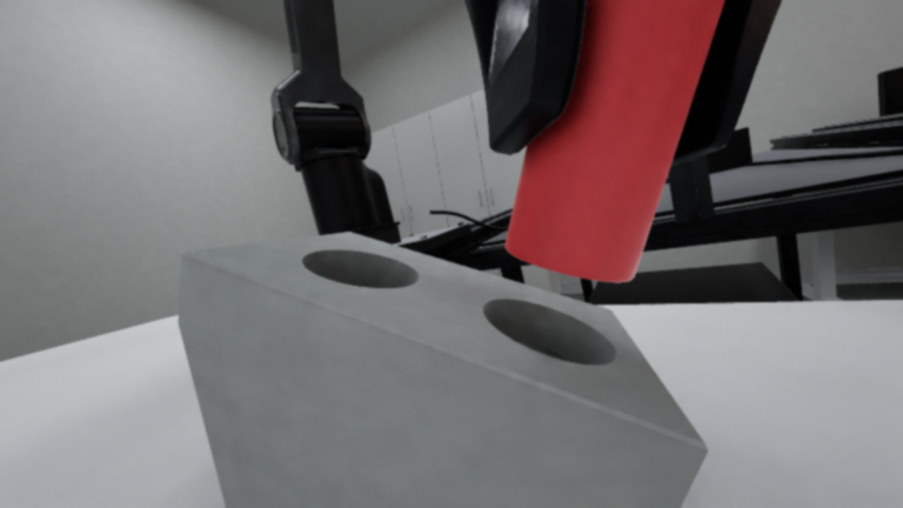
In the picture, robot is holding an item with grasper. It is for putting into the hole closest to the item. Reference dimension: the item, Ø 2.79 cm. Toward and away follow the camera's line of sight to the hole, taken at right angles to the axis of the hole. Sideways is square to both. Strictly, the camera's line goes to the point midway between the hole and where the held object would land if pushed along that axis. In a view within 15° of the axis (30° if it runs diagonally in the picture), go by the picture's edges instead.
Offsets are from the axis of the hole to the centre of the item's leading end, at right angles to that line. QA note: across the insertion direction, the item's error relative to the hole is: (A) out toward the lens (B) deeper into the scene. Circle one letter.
B
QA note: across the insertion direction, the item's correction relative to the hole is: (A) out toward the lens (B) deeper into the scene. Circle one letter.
A
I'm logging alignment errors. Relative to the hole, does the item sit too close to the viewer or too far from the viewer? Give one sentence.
It sits too far from the viewer.
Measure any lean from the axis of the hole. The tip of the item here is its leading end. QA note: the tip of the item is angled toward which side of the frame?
Right
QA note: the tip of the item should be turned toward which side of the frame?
Left
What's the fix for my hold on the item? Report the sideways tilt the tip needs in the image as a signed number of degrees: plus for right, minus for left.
-2°
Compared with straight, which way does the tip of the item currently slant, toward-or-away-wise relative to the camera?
Away from the camera
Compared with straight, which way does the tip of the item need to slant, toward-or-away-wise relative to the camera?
Toward the camera
